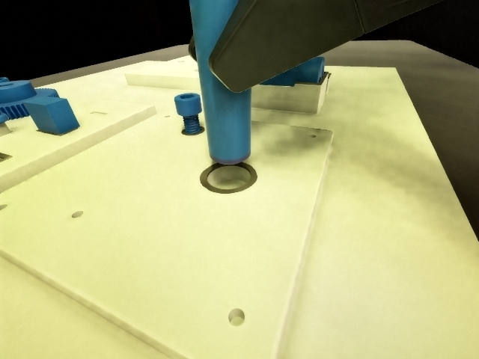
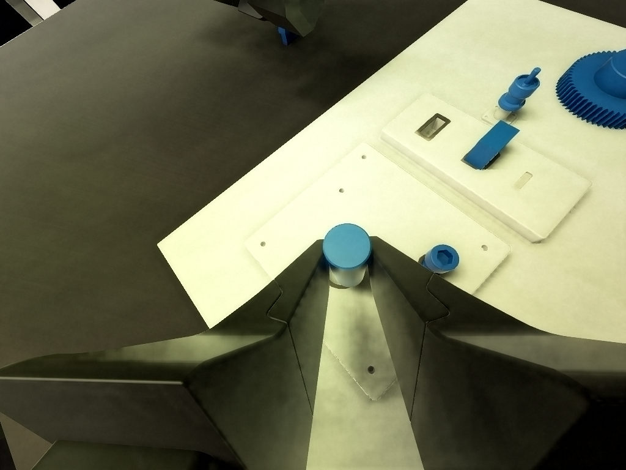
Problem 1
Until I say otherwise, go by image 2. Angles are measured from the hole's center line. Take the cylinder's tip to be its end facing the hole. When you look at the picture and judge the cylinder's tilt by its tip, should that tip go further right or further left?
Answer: The tip should go further left.

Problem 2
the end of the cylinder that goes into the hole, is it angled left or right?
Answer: right

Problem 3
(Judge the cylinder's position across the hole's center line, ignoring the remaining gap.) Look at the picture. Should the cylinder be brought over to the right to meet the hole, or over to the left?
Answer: left

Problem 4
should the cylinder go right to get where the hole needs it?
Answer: no

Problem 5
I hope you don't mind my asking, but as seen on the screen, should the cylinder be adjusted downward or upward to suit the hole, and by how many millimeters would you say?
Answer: Upward, 3 mm

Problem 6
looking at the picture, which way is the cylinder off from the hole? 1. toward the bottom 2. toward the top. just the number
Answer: 1
